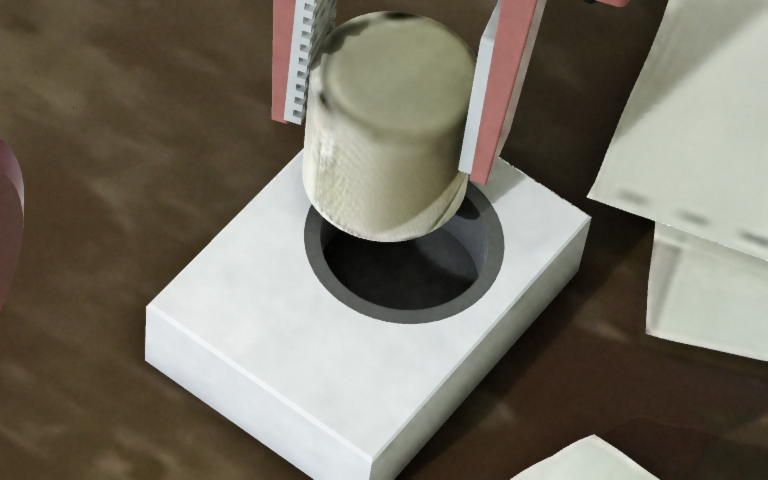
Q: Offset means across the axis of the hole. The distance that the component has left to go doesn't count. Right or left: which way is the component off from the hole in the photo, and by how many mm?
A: Left, 6.6 mm
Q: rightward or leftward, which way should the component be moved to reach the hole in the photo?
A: rightward
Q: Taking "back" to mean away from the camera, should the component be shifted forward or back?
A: forward
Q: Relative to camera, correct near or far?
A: Near
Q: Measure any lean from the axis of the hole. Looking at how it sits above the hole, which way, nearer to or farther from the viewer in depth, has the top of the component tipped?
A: Away from the viewer
